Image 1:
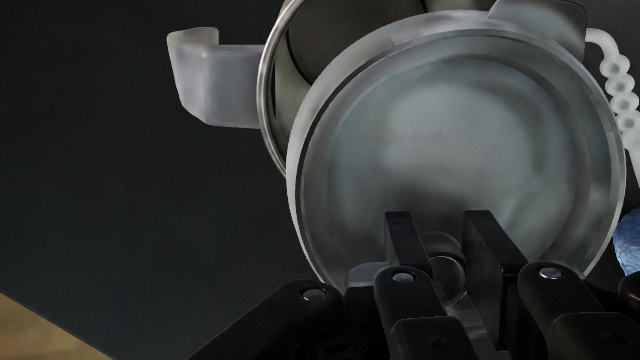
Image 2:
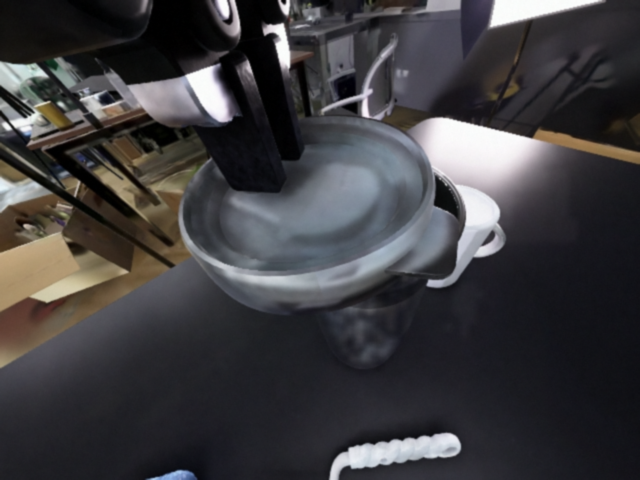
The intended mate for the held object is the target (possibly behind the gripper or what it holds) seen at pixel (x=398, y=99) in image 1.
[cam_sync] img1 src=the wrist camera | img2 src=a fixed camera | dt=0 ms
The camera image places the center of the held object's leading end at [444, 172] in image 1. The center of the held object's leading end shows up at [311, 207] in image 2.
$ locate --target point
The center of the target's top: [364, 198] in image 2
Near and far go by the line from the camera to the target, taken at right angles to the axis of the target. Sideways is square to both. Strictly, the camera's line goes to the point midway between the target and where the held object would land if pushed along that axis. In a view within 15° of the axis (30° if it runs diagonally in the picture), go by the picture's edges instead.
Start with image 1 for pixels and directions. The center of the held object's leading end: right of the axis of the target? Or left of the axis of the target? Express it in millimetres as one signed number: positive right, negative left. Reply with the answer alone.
0.3

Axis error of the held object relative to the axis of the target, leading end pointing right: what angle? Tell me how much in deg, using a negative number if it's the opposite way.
-1

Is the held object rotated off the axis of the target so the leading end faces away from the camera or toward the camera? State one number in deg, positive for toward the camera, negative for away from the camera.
0

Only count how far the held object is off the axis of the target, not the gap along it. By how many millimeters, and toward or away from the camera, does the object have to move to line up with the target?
25.5 mm toward the camera.

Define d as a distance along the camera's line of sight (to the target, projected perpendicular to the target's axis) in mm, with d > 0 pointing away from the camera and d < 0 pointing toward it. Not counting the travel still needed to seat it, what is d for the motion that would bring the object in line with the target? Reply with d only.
-25.5
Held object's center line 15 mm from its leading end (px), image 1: [455, 189]
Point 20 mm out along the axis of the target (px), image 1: [406, 113]
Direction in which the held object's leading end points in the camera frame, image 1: [-0.01, -0.31, 0.95]
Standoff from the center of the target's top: 4.4 mm
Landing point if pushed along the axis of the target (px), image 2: [312, 215]
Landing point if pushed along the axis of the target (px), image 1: [441, 168]
